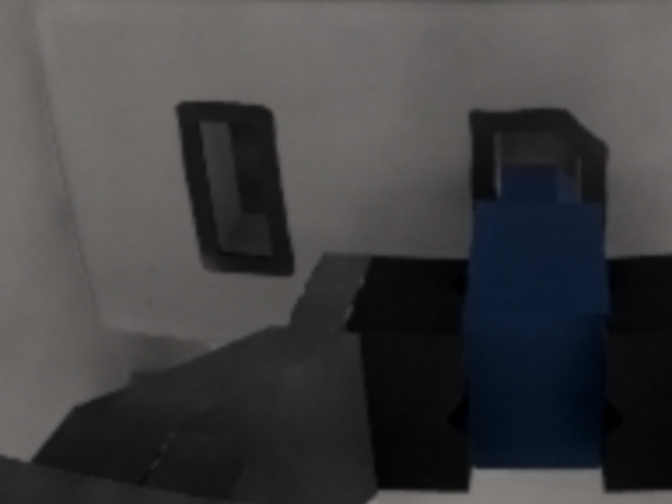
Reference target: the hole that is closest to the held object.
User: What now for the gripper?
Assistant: Tilt the held object's rear end 4° toward the camera, pivoting on its leading end. Then push it straight in.
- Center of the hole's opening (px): [538, 200]
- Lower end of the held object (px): [537, 226]
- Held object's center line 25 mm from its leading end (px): [536, 385]
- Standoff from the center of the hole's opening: 5.6 mm
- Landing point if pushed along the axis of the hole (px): [537, 201]
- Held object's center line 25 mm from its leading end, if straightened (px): [537, 371]
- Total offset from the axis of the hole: 0.2 mm
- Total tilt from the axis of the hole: 4°
